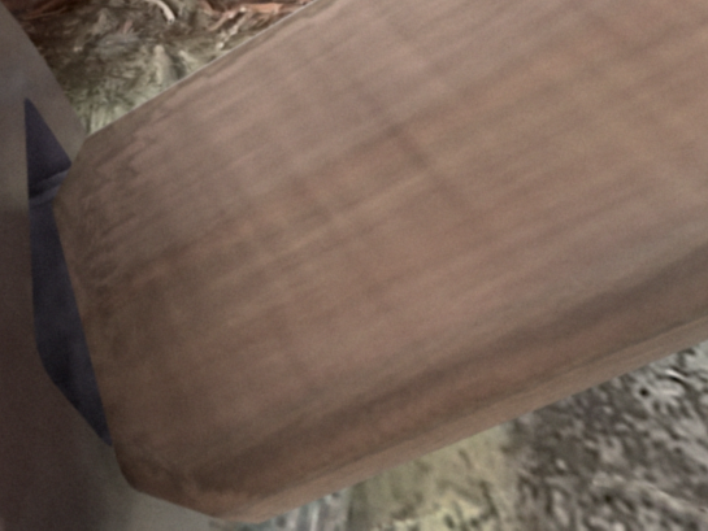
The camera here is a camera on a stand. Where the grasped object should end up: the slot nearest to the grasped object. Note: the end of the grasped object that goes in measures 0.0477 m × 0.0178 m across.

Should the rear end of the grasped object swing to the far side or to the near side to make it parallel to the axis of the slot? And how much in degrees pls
Far side, 7°
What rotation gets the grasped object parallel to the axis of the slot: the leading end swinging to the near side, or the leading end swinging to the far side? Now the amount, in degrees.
Near side, 7°
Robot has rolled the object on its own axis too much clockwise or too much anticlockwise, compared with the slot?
anticlockwise
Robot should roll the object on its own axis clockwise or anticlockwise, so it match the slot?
clockwise
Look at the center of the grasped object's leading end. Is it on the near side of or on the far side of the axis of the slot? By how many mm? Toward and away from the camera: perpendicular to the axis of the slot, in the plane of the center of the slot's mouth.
Near side, 2 mm
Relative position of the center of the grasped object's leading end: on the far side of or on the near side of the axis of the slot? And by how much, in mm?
Near side, 2 mm
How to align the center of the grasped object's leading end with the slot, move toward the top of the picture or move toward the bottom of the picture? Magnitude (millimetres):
Up, 13 mm
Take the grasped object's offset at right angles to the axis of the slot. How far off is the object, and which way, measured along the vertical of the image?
13 mm toward the bottom
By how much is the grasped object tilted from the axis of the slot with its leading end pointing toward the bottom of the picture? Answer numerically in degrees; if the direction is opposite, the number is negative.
5
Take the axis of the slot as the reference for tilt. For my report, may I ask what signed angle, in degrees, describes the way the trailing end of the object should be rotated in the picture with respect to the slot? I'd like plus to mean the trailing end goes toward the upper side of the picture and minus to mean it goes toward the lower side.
-5°
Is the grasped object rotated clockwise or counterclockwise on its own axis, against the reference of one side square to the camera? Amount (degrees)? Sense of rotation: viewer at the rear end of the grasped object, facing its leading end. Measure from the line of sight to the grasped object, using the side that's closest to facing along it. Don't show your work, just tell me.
Clockwise, 22°
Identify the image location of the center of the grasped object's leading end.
[109, 334]
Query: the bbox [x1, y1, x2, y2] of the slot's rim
[23, 89, 117, 456]
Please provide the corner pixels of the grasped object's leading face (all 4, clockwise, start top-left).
[44, 188], [98, 220], [187, 507], [126, 502]
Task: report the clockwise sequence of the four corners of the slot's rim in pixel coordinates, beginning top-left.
[23, 89], [79, 171], [117, 456], [35, 364]
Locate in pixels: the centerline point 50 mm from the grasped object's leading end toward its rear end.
[478, 142]
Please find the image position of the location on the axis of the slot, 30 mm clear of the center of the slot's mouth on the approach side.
[267, 154]
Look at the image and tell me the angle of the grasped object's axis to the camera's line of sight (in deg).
67°
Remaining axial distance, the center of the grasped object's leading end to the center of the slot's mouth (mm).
2 mm
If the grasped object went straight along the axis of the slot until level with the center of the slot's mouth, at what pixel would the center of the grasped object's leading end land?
[95, 340]
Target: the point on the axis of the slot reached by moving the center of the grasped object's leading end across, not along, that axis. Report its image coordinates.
[76, 237]
